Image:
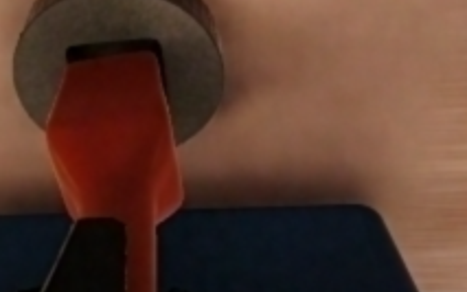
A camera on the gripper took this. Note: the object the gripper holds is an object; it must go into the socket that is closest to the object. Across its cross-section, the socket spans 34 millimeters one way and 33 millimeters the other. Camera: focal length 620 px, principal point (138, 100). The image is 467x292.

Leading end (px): (116, 98)
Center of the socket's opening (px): (117, 82)
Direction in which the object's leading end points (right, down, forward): [-0.03, -0.48, 0.87]
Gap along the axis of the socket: 8.6 mm

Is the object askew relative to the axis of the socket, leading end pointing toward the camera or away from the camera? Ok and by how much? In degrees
Away, 9.2°

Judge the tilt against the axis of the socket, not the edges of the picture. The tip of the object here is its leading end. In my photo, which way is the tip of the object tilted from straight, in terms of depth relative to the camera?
Away from the camera

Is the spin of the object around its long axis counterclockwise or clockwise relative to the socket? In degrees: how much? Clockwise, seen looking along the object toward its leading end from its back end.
Counterclockwise, 2.0°

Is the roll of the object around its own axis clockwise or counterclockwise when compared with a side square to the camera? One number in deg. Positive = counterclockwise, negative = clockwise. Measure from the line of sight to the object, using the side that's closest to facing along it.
9.7
